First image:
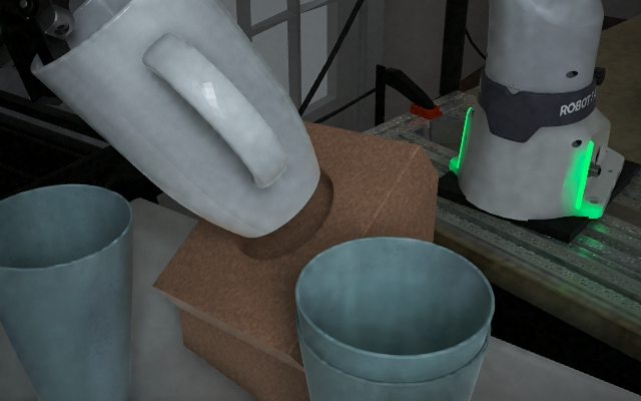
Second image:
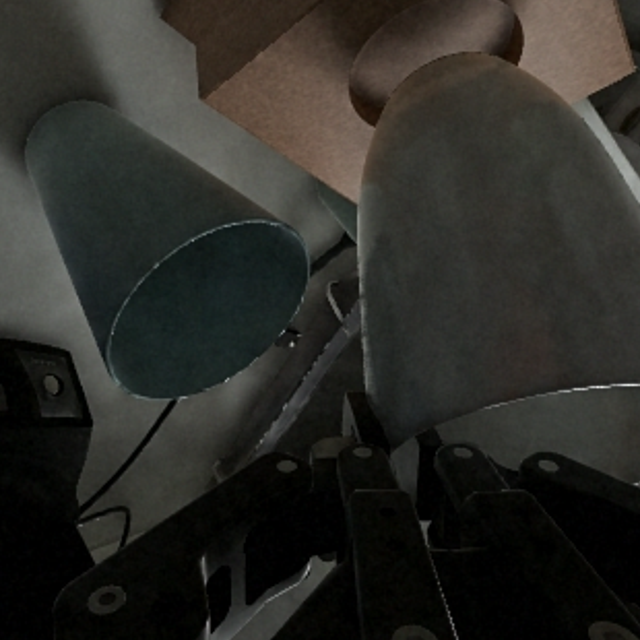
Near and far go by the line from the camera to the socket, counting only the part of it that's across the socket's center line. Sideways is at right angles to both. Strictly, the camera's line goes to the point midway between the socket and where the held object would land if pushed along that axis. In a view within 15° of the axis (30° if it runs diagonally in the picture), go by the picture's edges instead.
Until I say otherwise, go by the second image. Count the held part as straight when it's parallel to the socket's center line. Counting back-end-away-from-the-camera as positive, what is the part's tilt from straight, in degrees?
-13 degrees
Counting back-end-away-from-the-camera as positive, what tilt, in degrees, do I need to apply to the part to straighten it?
13 degrees
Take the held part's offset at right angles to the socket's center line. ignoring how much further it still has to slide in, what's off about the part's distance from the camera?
it's too far
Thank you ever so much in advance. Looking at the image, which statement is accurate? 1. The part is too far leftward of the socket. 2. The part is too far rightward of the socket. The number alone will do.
2
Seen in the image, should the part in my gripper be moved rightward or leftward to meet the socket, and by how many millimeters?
Leftward, 1.7 mm
